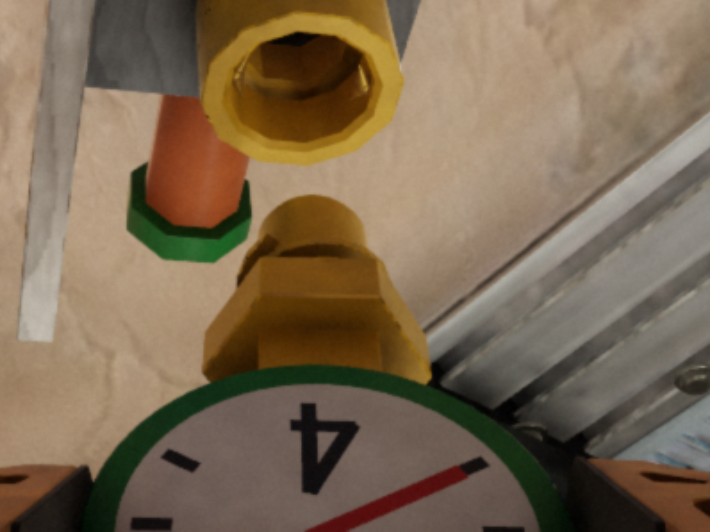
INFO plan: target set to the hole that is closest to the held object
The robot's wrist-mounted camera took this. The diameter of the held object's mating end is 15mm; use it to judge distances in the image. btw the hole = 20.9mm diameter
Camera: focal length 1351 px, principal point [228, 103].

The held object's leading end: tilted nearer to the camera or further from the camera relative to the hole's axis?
Further

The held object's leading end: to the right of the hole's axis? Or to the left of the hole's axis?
Left

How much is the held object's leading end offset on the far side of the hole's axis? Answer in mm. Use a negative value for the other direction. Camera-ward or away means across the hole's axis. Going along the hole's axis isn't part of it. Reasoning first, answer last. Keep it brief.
Leading end at [311, 233], hole at [302, 93]
Gap along the axis ≈ 20.9 mm
Pushed straight in, it lands at [298, 131]
Its miss has a component of 36.8 px further from the camera
Scale that way ≈ 5.03 px/mm
Offset = 36.8 / 5.03 = 7.3 mm
=> +7.3

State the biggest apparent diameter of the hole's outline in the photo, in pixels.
151

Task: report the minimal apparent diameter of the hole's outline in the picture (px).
113

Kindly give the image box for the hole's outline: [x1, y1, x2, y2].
[227, 34, 377, 148]

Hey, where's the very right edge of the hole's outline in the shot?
[377, 83]

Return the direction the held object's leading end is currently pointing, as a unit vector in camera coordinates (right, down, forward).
[0.03, -0.50, 0.87]

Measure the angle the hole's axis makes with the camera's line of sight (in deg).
41

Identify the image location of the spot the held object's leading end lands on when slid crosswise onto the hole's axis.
[316, 195]

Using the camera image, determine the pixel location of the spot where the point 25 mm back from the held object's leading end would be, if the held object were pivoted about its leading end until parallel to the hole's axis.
[331, 380]

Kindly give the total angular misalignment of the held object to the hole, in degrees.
12
